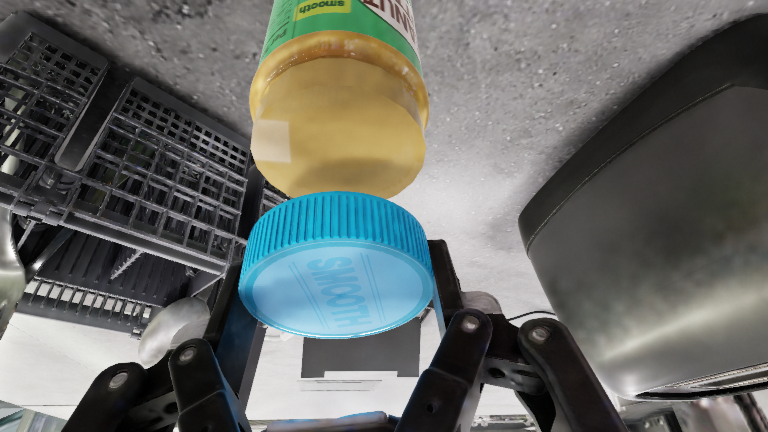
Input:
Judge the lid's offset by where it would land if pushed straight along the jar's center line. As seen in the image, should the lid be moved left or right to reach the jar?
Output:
Left
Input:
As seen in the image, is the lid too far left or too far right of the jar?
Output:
Too far right
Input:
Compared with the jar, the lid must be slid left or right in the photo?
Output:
Left
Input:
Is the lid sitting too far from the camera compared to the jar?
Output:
Yes
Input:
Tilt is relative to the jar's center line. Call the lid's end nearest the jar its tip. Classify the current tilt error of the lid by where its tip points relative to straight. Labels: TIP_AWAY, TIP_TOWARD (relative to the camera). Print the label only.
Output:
TIP_AWAY
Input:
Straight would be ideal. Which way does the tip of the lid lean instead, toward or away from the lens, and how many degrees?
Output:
Away from the lens, 7°
